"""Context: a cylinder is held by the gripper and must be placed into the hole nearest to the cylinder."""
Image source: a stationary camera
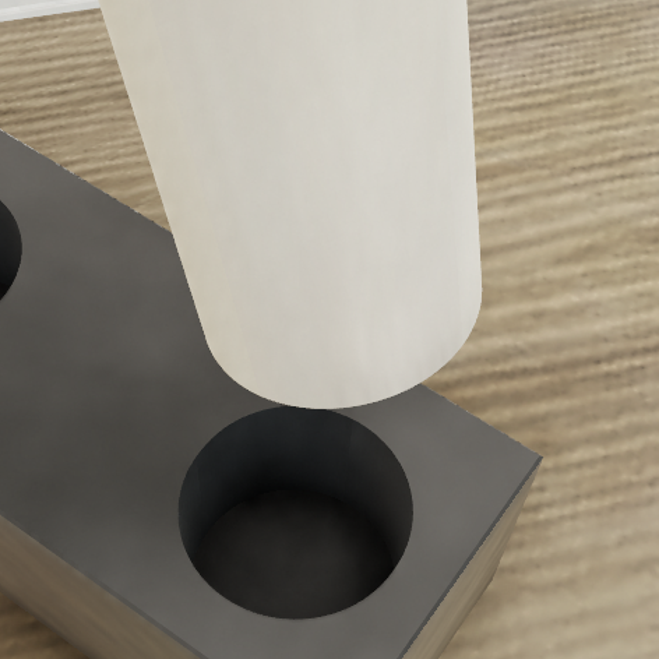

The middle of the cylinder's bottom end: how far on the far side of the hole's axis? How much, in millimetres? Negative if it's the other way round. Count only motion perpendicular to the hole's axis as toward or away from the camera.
6.5

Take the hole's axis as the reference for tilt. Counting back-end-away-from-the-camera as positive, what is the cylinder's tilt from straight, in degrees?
7.3 degrees

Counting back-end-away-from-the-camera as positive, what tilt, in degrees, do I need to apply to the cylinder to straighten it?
-7.3 degrees

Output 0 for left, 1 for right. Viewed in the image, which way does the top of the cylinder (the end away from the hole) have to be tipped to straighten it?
1

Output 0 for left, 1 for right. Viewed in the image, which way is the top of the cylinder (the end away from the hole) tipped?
0

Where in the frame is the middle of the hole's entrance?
(295, 507)

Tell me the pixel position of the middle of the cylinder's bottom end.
(340, 299)

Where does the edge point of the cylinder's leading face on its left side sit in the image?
(204, 308)

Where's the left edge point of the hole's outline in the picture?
(177, 499)

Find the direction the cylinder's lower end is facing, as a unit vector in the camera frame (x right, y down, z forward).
[0.16, 0.60, 0.78]

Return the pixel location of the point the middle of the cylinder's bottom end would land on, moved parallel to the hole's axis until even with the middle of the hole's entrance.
(326, 464)

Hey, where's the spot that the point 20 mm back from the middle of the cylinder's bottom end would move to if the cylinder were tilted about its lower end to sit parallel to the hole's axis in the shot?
(351, 170)
